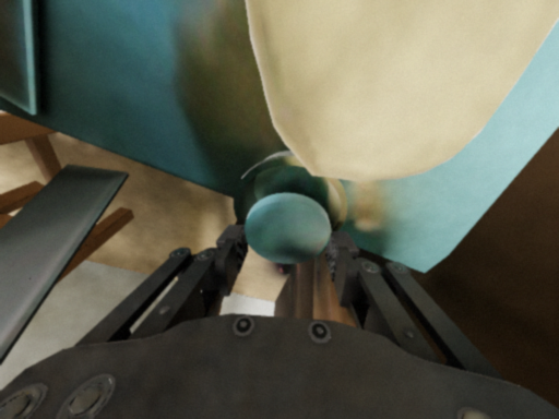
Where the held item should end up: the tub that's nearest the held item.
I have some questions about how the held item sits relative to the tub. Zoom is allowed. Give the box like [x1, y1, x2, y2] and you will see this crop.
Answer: [220, 60, 430, 270]
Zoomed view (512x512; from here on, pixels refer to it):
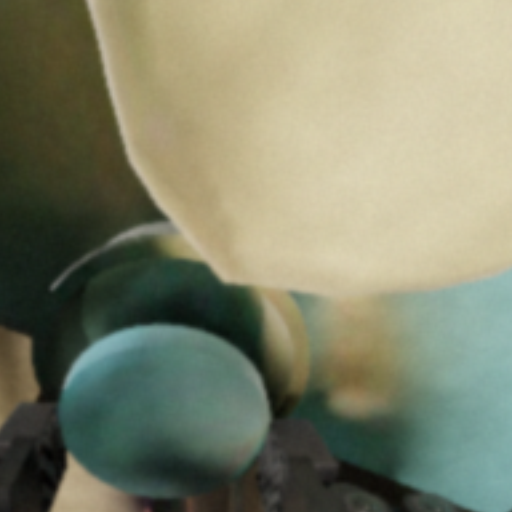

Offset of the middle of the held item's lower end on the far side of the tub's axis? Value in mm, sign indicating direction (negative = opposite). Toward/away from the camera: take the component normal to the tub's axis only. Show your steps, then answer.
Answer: Leading end at (163, 402), tub at (166, 373)
Gap along the axis ≈ 17.3 mm
Pushed straight in, it lands at (167, 357)
Its miss has a component of 15.5 px toward the camera
Scale that way ≈ 3.12 px/mm
Offset = 15.5 / 3.12 = 5.0 mm
=> -5.0

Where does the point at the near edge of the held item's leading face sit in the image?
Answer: (170, 321)

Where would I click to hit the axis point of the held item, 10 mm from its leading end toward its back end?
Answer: (161, 435)

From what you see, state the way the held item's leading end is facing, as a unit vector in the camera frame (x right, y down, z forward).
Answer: [0.07, -0.62, 0.78]

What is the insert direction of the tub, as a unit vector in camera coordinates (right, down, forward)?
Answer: [0.09, -0.59, 0.80]

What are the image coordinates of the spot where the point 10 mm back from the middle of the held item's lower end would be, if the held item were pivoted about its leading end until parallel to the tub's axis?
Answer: (161, 434)

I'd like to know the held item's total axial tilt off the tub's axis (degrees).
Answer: 2°
